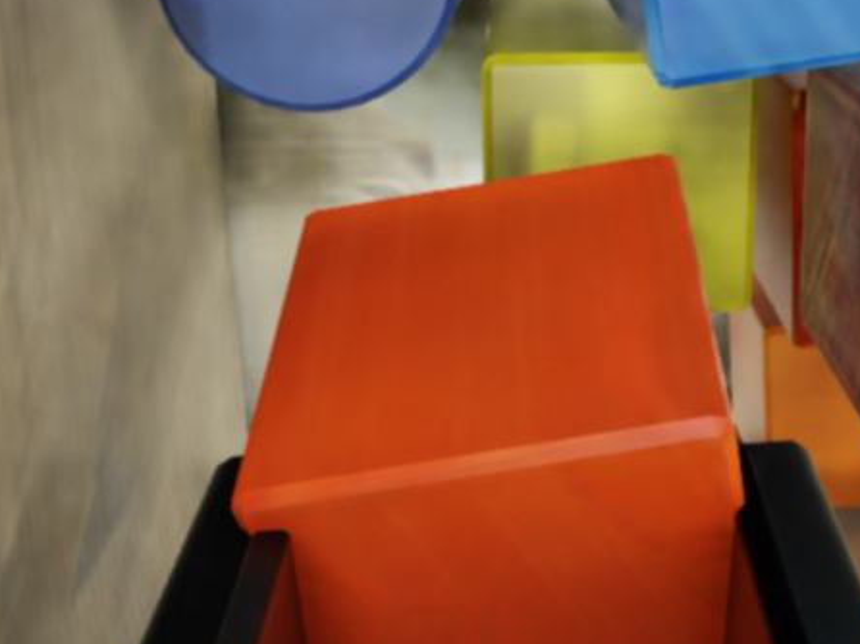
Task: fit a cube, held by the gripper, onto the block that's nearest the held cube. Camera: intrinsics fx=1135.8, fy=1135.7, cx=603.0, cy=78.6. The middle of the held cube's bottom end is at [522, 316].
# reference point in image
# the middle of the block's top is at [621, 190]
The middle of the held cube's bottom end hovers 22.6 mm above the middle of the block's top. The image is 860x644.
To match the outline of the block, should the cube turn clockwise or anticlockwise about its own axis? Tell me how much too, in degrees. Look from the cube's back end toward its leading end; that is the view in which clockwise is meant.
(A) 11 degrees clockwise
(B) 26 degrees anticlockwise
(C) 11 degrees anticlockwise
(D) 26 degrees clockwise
A
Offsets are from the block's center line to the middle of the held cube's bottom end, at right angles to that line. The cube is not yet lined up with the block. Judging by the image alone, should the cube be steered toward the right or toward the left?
Toward the right
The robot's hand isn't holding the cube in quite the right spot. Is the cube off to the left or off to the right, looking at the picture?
It's off to the left.
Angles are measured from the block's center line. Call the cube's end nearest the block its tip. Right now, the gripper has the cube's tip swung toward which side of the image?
Right
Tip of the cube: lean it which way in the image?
Left
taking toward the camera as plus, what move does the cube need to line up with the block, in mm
+2 mm
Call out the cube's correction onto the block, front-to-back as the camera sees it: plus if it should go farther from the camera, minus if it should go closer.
-2 mm
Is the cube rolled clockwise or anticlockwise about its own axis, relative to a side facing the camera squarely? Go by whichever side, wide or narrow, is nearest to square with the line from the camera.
anticlockwise
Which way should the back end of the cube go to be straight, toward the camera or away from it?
Toward the camera, by 18°.
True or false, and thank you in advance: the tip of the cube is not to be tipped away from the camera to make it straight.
False
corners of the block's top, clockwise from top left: [479, 54], [764, 52], [754, 316], [483, 323]
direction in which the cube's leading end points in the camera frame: [-0.07, -0.50, 0.86]
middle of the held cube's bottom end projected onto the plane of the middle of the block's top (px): [520, 224]
